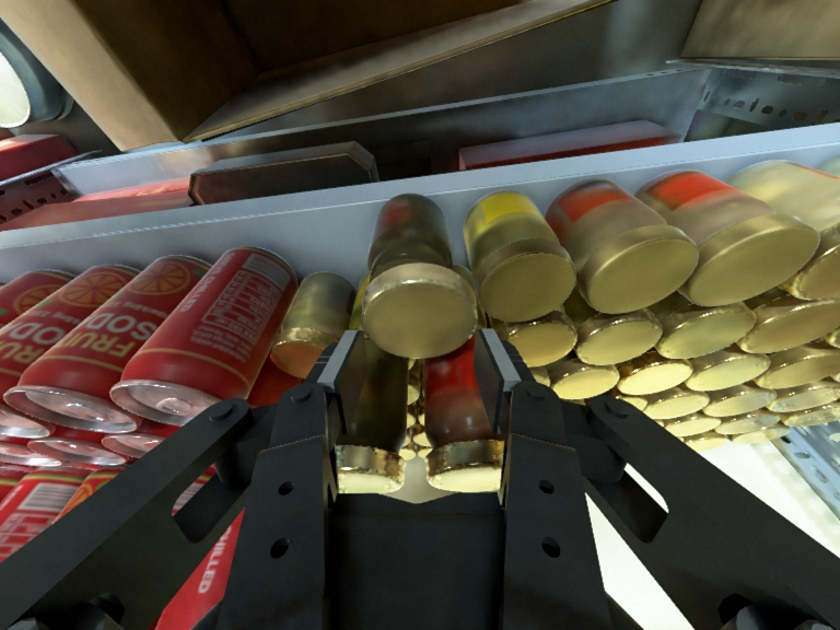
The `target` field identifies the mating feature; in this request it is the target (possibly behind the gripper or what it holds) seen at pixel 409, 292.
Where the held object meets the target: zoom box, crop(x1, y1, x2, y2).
crop(320, 160, 550, 390)
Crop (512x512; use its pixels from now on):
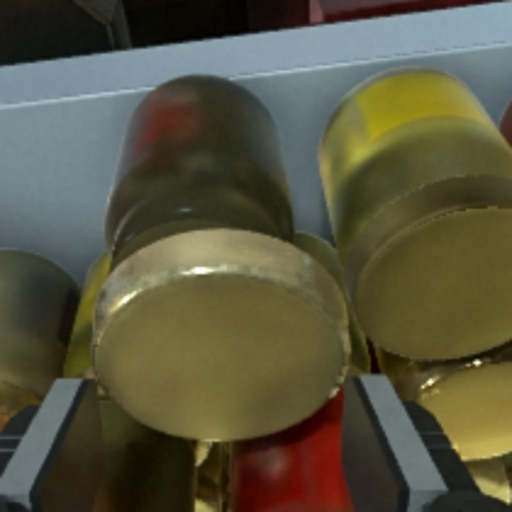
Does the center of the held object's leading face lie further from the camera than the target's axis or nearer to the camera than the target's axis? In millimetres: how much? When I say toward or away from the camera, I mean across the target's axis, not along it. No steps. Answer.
10 mm nearer
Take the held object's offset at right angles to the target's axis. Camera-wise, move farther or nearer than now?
Farther
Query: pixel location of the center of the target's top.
(197, 294)
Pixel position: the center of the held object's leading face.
(220, 331)
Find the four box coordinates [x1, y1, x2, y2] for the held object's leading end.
[93, 226, 346, 408]
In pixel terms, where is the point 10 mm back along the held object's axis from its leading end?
(220, 367)
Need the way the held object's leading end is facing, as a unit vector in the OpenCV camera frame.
[-0.01, -0.72, 0.70]
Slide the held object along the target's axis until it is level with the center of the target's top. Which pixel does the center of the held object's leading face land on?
(220, 262)
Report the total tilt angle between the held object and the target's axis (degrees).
0
